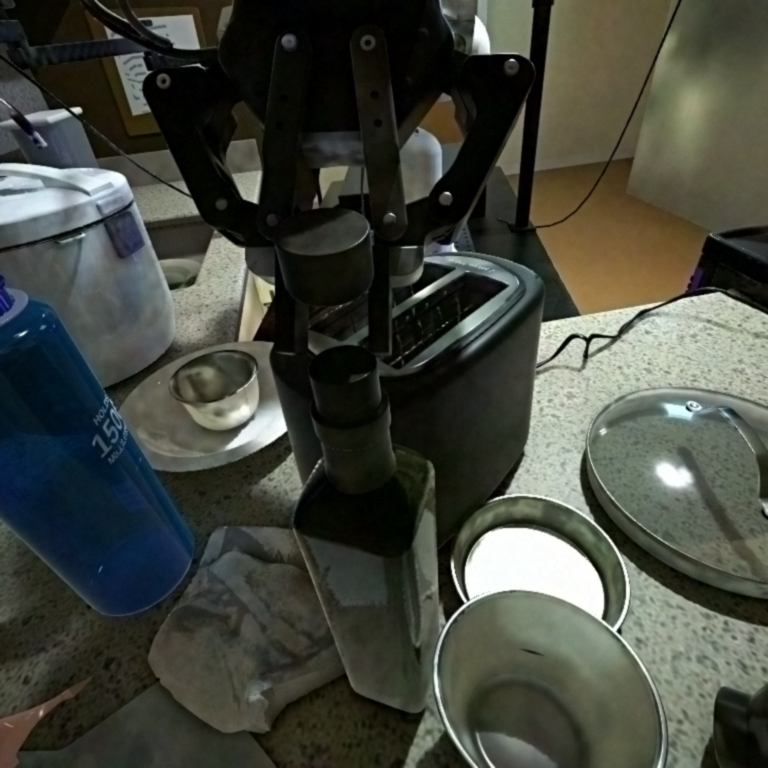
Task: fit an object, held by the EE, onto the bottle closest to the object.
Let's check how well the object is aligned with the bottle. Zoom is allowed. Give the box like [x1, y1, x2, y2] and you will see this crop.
[240, 140, 530, 430]
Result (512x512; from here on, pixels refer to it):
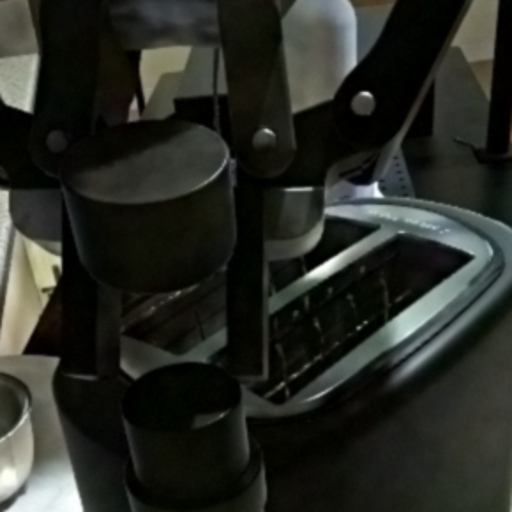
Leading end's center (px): [159, 249]
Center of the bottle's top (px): [180, 394]
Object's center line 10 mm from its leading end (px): [151, 203]
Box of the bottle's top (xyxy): [119, 360, 241, 432]
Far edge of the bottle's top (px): [174, 361]
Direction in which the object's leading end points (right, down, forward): [0.05, 0.68, 0.73]
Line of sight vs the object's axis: 56 deg
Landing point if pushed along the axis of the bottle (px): [179, 362]

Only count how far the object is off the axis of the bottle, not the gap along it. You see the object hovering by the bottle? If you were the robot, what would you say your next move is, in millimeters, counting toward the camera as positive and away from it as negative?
+12.0 mm

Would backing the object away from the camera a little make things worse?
Yes

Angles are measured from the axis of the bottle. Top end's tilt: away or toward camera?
toward

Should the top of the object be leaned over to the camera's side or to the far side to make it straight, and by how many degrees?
To the far side, 9 degrees.
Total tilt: 9 deg
